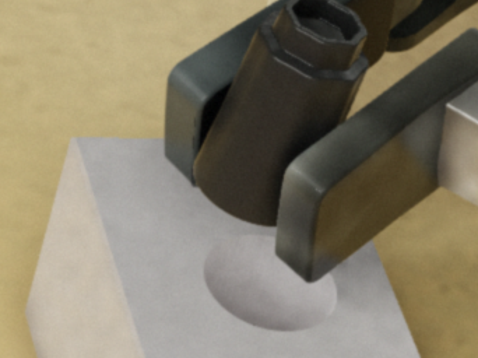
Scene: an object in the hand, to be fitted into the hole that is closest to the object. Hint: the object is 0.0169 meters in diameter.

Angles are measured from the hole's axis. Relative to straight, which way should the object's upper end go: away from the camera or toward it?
Its upper end should go toward the camera.

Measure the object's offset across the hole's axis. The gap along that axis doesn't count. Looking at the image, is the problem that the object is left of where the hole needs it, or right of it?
It's left of it.

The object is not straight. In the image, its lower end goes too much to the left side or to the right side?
left

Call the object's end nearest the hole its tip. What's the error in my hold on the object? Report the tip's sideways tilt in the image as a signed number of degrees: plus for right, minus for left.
-4.9°
